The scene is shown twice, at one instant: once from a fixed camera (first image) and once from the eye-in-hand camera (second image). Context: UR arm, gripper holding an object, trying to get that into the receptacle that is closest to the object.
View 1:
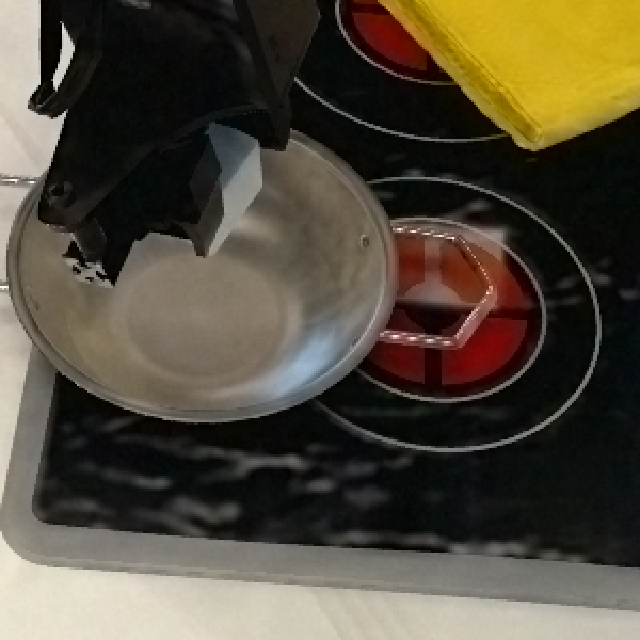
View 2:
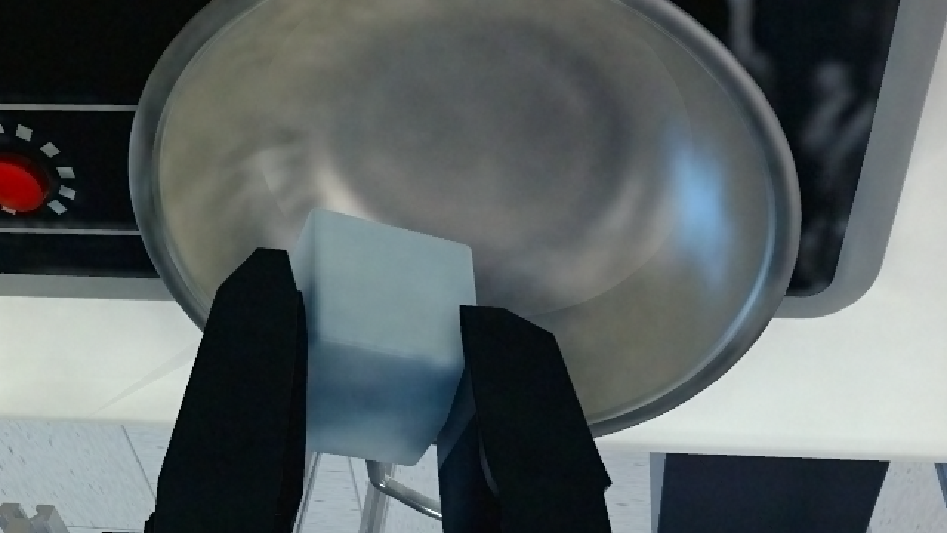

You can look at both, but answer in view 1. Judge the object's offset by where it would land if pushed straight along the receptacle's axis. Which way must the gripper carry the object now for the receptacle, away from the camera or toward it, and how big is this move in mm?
Toward the camera, 13.5 mm.
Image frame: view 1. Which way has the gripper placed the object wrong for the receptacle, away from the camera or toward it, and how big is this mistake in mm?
Away from the camera, 13.5 mm.
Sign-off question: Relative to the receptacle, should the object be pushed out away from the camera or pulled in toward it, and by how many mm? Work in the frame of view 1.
In toward the camera, 13.5 mm
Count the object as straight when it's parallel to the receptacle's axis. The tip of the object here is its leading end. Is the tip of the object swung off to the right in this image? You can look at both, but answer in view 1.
Yes.
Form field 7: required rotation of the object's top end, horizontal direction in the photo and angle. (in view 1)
Right, 4°
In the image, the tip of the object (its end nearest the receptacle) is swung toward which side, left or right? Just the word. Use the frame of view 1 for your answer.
right
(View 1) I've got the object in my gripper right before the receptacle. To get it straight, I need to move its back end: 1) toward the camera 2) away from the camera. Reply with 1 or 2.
2
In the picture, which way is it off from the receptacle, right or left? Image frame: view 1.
left
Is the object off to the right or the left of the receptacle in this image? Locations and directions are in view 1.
The left
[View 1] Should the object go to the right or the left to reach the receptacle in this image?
The right
